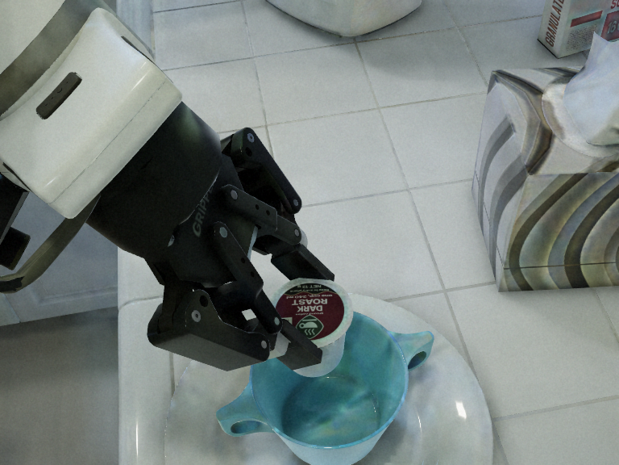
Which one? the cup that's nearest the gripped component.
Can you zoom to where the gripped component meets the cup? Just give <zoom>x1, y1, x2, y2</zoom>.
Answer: <zoom>130, 180, 410, 460</zoom>
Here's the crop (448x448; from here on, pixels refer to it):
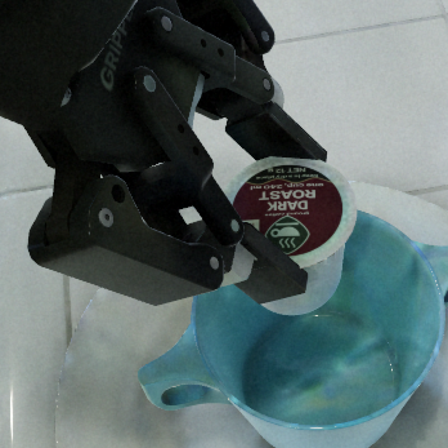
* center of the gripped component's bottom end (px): (293, 277)
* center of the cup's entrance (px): (317, 309)
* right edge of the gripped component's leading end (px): (338, 273)
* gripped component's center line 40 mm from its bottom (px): (287, 218)
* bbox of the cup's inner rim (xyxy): [195, 208, 439, 424]
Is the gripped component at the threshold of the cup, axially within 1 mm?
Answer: yes
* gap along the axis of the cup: 0.8 mm
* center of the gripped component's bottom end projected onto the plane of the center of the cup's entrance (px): (293, 278)
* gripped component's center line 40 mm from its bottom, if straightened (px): (288, 219)
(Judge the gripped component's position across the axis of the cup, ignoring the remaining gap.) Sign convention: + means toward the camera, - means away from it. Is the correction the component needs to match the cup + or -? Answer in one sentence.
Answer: The correction is +.
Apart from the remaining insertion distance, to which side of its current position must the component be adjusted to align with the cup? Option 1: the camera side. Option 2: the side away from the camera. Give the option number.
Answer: 1
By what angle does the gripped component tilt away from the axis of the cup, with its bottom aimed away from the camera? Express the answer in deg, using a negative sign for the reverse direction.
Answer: -0.8
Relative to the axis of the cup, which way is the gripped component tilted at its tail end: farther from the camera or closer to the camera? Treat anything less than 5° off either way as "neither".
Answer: neither
